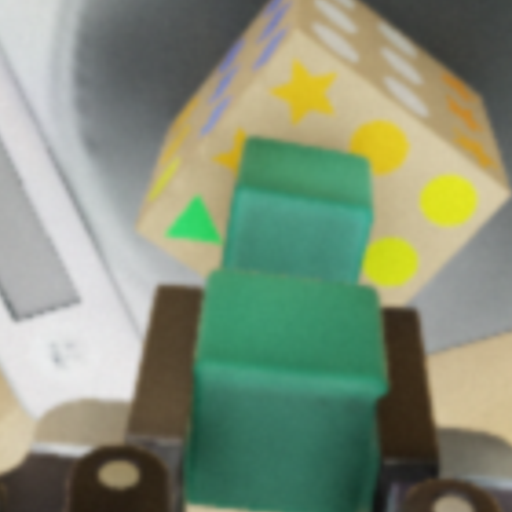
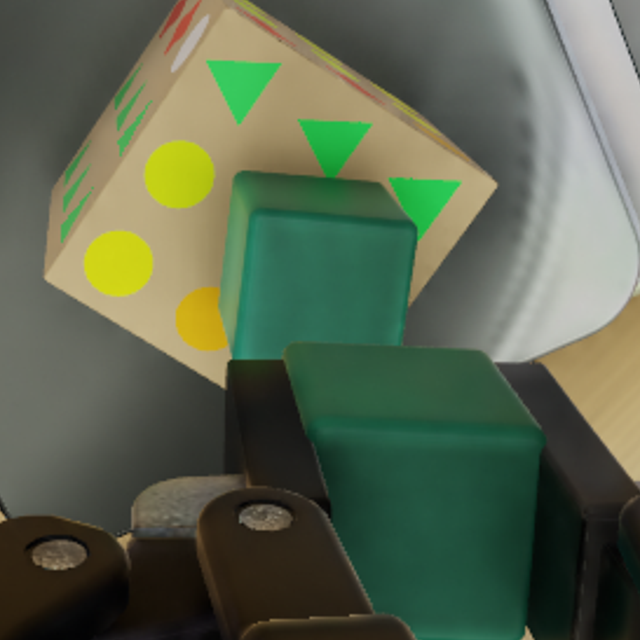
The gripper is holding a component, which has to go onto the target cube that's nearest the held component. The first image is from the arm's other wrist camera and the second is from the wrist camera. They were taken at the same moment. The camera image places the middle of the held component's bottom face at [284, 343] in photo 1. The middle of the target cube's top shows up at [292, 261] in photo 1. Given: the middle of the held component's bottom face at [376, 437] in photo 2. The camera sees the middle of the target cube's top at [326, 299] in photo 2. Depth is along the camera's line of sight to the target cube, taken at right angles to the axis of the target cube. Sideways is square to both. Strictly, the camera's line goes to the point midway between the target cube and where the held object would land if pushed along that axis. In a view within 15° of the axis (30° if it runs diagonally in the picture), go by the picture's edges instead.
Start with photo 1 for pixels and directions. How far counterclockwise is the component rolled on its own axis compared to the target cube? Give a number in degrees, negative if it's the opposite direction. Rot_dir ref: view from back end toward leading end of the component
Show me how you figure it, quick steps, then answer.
Across its leading end, its midline runs from [201, 333] to [366, 352]
Matched to the target cube, that would run from [201, 330] to [365, 355]
So it's rolled about 3° counterclockwise
=> +3
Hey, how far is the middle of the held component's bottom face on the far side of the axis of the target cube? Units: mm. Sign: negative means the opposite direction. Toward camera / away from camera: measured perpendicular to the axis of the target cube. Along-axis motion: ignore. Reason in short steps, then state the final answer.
Photo 1: leading end at [284, 343], target cube at [292, 261]
Photo 2: leading end at [376, 437], target cube at [326, 299]
Let g be the gap along the axis, d the offset away from photo 1's camera, and s the offset to the right in photo 1
s ≈ -0.4 mm
In photo 1 it looks 12.5 mm out along the axis: 0.49 g + 0.87 d = 12.5
In photo 2 it looks 18.0 mm out along the axis: 0.38 g - 0.83 d - 0.4 s = 18.0
Solving: g = 35.1 mm, d = -5.4 mm
=> -5.4
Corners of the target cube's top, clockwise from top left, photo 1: [234, 188], [375, 213], [346, 330], [214, 308]
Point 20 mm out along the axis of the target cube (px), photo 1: [288, 320]
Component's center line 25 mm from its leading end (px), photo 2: [419, 537]
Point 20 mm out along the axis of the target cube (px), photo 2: [352, 351]
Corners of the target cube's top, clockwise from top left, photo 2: [252, 211], [421, 226], [398, 384], [233, 371]
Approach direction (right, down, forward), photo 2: [-0.03, -0.21, 0.98]
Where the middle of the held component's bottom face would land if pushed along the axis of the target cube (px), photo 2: [328, 333]
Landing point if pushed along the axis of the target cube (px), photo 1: [292, 235]
